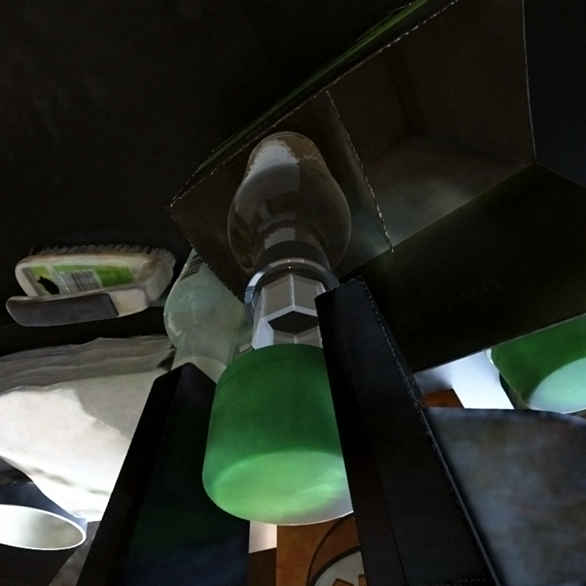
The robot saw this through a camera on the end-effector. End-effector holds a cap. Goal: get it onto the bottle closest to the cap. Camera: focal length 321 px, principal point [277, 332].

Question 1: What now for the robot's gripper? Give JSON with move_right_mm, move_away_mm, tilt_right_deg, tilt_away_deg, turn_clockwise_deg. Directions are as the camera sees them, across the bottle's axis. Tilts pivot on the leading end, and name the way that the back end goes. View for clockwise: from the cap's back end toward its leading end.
{"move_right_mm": 2.1, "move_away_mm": 3.7, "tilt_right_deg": -1, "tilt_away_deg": -1, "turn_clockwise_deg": 0}
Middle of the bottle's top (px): [295, 341]
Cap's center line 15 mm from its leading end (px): [292, 479]
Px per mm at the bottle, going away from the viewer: 3.3
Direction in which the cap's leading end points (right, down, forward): [-0.01, -0.63, 0.77]
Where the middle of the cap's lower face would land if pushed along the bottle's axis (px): [285, 329]
